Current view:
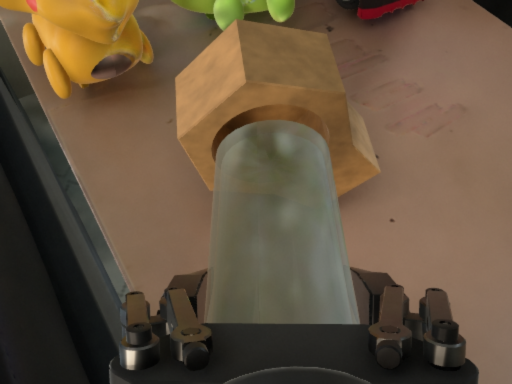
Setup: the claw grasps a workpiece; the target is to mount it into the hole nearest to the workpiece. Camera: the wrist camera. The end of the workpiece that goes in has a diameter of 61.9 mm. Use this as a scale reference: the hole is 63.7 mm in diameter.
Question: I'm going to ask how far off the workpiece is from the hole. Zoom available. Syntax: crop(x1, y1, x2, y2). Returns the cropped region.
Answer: crop(100, 70, 410, 380)
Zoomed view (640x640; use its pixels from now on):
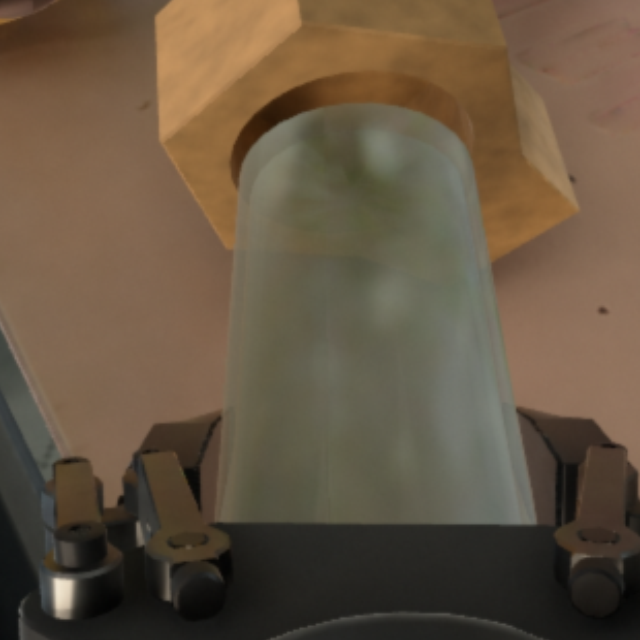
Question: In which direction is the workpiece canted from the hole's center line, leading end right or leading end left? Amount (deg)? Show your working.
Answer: Leading end at [356, 183]
50 mm back along its center line: [364, 355]
If it were straight, that would be at [386, 353]
The difference has a component of 21.5 px left
At about 4.39 px/mm, that's 21.5 / 4.39 = 4.9 mm
Its tail end leans asin(4.9 / 50) = 6° that way, so its leading end points right
Final answer: Right, 6 degrees
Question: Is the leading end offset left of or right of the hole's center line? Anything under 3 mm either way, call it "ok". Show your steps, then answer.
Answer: Leading end at [356, 183], hole at [352, 159]
Gap along the axis ≈ 7.8 mm
Pushed straight in, it lands at [352, 160]
Its miss has a component of 0.6 px left
Scale that way ≈ 3.84 px/mm
Offset = 0.6 / 3.84 = 0.2 mm
Final answer: ok
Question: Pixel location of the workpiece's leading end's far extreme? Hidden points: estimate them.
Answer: [368, 250]
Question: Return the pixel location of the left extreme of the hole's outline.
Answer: [232, 181]
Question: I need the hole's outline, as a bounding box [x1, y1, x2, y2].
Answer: [229, 70, 473, 232]
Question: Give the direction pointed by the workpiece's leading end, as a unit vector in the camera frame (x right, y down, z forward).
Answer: [-0.02, -0.82, 0.57]
